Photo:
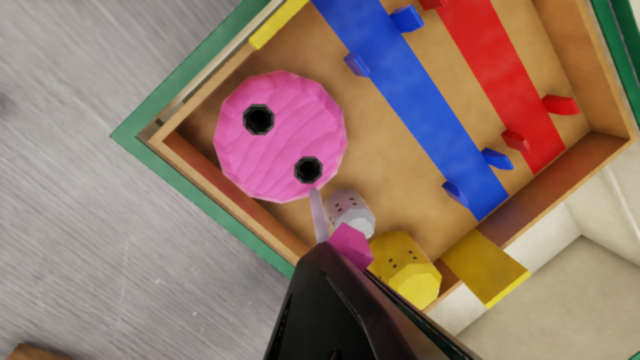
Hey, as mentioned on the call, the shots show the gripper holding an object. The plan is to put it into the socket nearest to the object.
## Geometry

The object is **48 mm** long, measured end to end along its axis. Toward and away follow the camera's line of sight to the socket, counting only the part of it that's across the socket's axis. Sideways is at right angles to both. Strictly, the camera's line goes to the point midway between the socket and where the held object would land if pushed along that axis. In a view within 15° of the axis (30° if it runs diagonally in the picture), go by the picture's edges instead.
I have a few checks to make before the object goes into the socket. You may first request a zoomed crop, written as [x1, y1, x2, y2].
[270, 120, 380, 230]
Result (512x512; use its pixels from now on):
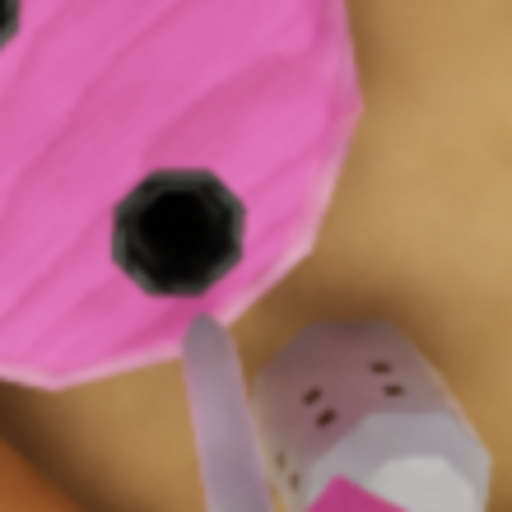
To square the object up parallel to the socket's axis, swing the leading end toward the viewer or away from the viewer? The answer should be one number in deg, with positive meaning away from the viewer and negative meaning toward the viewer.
3
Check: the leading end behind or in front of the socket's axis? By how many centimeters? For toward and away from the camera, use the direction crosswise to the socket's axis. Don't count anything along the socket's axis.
behind, 0.71 cm
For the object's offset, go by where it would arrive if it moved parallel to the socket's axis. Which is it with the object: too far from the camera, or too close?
Too far from the camera, 7.1 mm.
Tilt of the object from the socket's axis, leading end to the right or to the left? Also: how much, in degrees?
right, 7 degrees
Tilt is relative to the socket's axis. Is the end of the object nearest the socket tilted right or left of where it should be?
right
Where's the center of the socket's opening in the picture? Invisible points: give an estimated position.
(179, 233)
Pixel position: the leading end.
(202, 321)
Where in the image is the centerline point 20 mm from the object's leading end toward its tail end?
(231, 465)
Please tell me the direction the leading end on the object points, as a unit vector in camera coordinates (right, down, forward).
[-0.11, -0.44, 0.89]
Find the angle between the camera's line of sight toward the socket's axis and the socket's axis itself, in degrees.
21 degrees
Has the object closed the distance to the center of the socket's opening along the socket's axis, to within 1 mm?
yes
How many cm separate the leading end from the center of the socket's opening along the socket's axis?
0.04 cm
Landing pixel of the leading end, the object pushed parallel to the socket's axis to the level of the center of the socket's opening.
(201, 319)
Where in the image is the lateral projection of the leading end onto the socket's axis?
(180, 235)
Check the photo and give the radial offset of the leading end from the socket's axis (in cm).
0.72 cm
